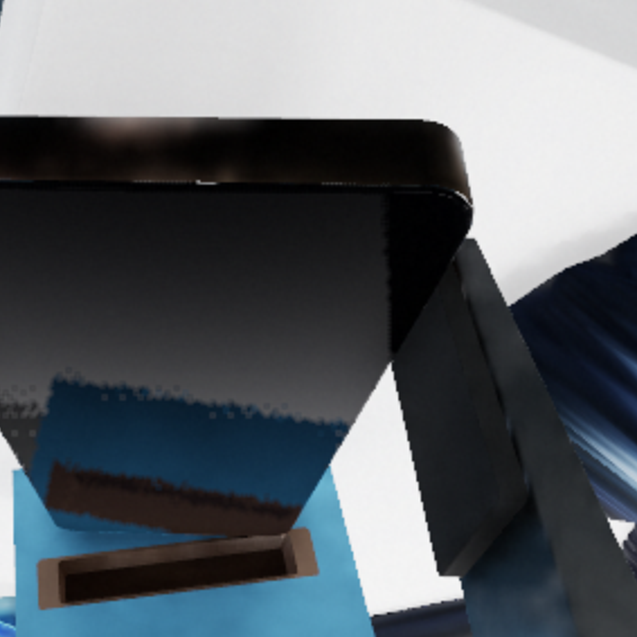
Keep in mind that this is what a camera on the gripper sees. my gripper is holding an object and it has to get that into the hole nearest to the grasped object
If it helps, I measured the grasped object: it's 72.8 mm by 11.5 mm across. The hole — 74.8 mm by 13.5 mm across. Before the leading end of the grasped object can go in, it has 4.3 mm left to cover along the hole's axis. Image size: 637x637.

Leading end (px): [172, 516]
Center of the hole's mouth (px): [177, 567]
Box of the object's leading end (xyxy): [67, 496, 277, 537]
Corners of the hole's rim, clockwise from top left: [57, 560], [289, 532], [298, 573], [59, 603]
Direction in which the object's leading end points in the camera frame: [0.02, 0.42, 0.91]
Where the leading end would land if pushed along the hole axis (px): [172, 521]
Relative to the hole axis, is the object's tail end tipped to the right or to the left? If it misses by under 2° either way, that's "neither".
neither
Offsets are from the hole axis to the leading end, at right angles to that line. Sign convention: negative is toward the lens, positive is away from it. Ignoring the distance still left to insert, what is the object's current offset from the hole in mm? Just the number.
15.1
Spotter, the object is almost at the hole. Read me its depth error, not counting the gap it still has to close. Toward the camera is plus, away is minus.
-15.1 mm
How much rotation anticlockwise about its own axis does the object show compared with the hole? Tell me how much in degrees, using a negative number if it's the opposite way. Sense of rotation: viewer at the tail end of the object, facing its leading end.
-9
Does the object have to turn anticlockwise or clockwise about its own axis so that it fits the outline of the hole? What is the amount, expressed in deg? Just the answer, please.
9° anticlockwise
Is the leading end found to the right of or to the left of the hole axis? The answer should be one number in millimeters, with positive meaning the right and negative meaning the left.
-2.1
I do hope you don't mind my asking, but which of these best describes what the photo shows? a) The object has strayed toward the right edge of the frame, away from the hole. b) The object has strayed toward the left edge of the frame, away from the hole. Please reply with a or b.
b
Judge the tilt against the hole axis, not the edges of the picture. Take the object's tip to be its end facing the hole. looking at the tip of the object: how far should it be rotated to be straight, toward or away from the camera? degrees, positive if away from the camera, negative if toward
-4°
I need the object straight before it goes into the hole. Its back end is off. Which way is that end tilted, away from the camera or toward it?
Toward the camera.
